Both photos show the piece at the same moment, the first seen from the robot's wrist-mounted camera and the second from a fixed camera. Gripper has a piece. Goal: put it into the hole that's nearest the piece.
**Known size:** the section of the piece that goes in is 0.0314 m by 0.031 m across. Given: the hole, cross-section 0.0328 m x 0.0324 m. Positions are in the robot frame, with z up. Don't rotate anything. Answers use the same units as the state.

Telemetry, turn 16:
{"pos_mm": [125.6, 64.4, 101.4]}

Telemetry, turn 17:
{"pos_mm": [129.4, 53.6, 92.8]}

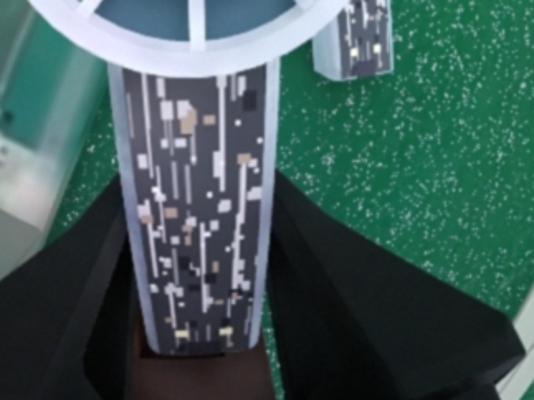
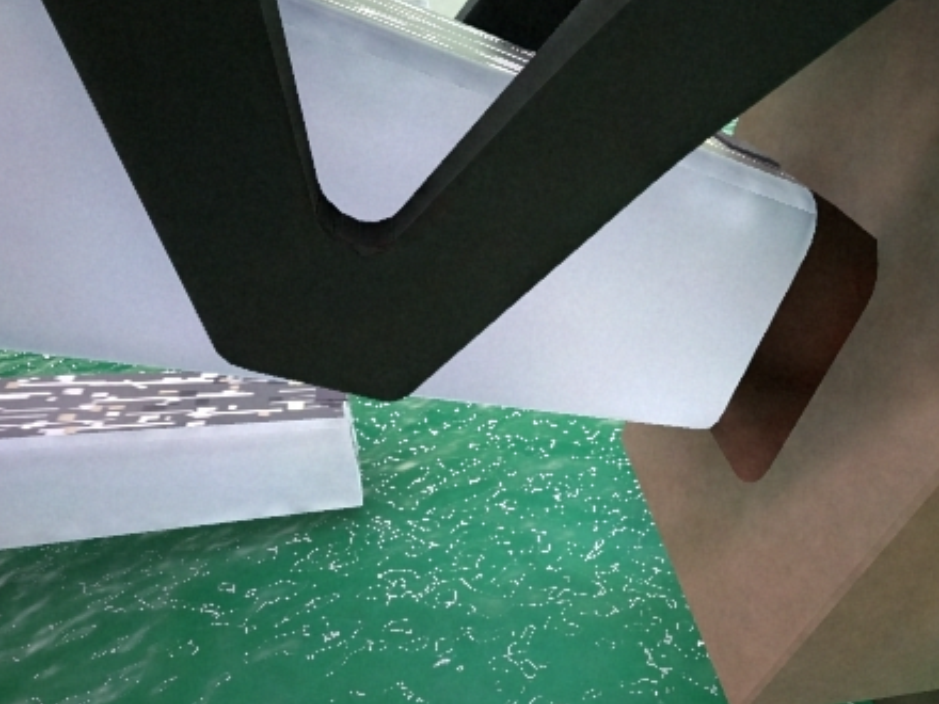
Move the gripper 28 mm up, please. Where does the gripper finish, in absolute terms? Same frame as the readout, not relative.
[129.4, 53.6, 120.8]
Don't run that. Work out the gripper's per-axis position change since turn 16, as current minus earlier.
[3.8, -10.8, -8.6]
